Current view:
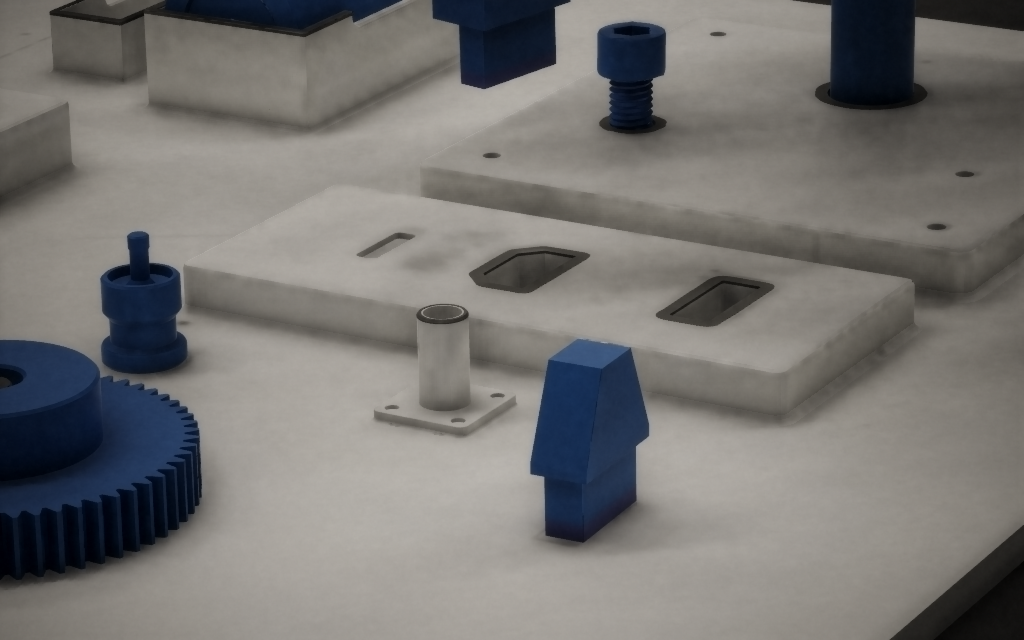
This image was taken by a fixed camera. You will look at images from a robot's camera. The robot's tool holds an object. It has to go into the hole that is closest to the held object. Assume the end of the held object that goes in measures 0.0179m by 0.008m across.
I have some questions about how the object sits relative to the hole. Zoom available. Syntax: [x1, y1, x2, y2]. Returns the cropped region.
[300, 0, 770, 470]
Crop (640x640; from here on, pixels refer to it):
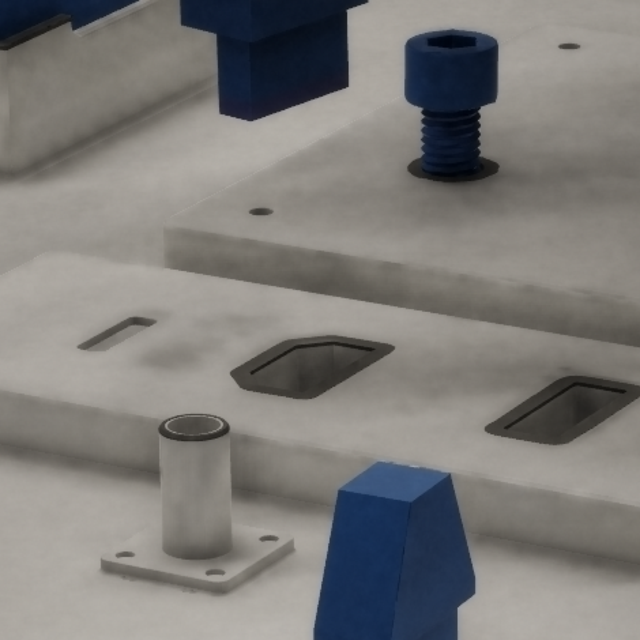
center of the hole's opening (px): (306, 364)
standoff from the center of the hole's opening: 33.8 mm

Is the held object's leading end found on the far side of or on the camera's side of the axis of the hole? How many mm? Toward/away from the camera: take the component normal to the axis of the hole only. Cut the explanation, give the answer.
far side, 3.3 mm

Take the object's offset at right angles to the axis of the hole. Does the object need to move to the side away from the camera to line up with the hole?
No
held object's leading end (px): (277, 99)

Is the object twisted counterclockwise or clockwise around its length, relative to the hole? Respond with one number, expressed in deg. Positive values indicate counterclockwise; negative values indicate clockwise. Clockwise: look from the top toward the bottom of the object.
-13.8

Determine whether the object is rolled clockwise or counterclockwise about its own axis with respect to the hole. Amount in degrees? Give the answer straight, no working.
clockwise, 13.8°
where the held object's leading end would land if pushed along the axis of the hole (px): (283, 356)
